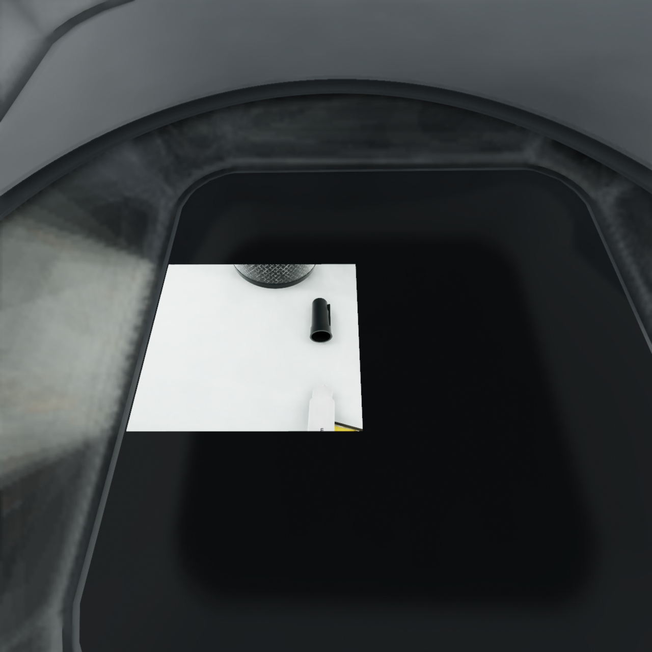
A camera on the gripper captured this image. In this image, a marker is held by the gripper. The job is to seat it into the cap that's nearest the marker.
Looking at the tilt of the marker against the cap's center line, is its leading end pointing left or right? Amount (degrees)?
right, 3°
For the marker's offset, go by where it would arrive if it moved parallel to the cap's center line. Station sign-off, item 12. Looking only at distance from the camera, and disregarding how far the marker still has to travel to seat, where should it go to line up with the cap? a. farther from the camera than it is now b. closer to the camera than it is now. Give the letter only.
b
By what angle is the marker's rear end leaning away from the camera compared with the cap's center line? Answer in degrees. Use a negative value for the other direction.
-11
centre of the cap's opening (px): [321, 336]
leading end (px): [323, 384]
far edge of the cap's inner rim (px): [321, 341]
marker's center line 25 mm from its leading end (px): [322, 420]
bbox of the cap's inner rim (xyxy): [311, 331, 330, 341]
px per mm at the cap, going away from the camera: 0.8
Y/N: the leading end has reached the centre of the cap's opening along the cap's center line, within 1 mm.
no
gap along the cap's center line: 35 mm
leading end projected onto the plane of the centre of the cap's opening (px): [321, 340]
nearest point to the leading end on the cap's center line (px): [322, 381]
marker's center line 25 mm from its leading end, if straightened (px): [324, 423]
